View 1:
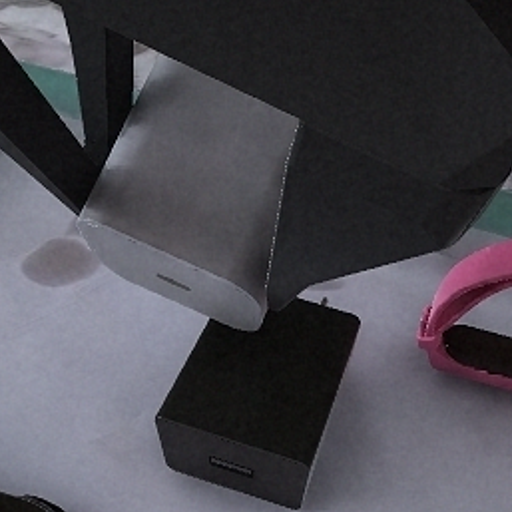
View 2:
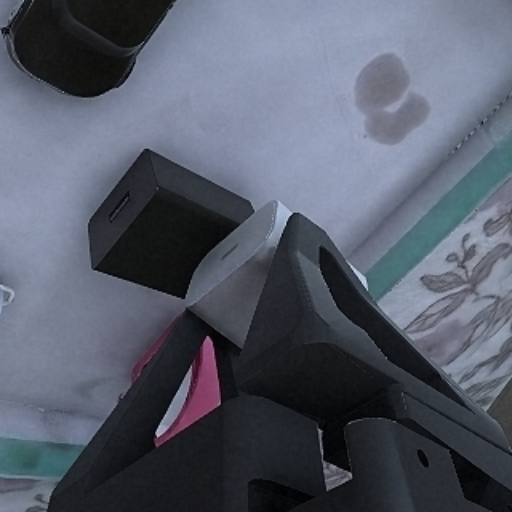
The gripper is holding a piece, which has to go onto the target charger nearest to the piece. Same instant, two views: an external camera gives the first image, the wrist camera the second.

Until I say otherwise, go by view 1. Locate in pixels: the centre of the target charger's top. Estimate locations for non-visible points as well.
(265, 361)
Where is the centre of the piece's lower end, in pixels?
(213, 232)
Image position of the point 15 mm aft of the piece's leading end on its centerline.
(210, 199)
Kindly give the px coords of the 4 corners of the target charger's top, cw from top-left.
(232, 276), (361, 315), (306, 465), (153, 414)
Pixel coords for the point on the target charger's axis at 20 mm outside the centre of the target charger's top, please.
(268, 304)
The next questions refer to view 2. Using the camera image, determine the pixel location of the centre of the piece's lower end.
(280, 264)
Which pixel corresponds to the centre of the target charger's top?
(184, 256)
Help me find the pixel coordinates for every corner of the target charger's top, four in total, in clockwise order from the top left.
(157, 190), (268, 243), (206, 309), (91, 270)
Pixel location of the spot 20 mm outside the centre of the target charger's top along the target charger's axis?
(196, 295)
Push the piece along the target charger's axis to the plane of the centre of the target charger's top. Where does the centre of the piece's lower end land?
(265, 233)
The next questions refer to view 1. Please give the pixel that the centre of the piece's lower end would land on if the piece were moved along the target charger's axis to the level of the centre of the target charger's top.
(216, 283)
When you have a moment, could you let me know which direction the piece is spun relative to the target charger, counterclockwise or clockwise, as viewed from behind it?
Clockwise
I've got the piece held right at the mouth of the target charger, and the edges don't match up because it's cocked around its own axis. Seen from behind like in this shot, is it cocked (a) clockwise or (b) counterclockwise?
a
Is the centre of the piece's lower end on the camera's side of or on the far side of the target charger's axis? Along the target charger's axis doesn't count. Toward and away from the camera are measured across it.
far side
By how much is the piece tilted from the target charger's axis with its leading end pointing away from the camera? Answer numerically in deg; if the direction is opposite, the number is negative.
25
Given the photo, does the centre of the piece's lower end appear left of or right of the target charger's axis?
left
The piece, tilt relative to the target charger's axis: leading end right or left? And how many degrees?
1° left
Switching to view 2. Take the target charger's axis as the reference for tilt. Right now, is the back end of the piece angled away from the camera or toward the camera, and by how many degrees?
Toward the camera, 14 degrees
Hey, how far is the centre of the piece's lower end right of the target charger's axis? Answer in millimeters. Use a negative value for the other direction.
30.9
